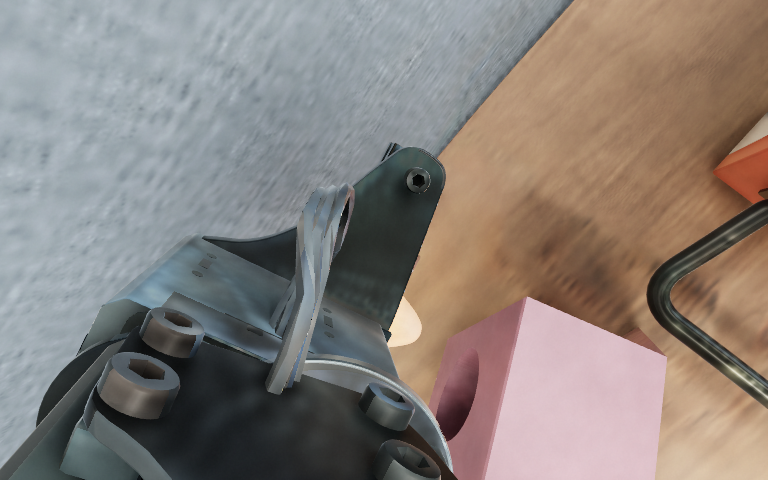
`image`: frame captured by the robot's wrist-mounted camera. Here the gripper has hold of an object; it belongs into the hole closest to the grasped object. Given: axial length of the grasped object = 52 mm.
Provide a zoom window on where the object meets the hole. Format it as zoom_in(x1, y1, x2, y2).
zoom_in(340, 170, 650, 480)
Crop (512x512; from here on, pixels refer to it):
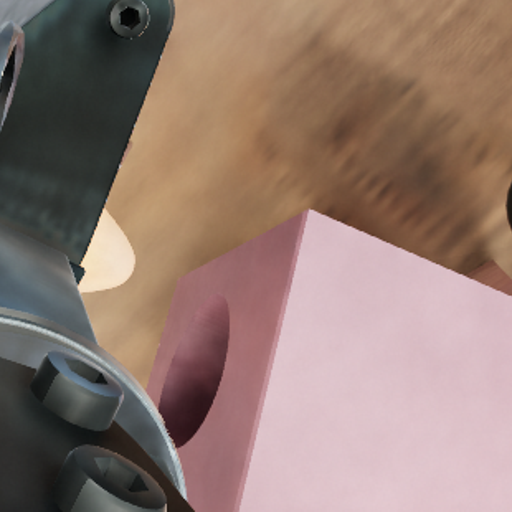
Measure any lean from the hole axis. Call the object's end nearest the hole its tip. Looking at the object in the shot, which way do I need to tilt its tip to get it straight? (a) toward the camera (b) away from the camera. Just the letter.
a
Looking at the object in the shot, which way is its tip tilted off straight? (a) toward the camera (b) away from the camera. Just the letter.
b
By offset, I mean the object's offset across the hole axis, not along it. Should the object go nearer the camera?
No
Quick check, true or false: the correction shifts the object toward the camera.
False
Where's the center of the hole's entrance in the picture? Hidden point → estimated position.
(193, 371)
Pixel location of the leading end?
(131, 270)
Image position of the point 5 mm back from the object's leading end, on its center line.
(109, 261)
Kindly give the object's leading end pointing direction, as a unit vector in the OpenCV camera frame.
[0.88, 0.42, 0.24]
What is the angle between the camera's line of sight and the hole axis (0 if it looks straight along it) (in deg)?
71.3
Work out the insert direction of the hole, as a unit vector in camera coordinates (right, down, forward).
[0.91, 0.39, 0.10]
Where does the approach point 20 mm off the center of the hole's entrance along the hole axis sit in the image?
(110, 337)
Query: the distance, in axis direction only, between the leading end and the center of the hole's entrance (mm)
24.0
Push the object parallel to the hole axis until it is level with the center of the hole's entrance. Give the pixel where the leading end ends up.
(235, 314)
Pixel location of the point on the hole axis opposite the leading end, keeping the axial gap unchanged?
(93, 330)
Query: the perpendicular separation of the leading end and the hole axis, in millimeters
19.4
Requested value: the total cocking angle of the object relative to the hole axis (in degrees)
8.6
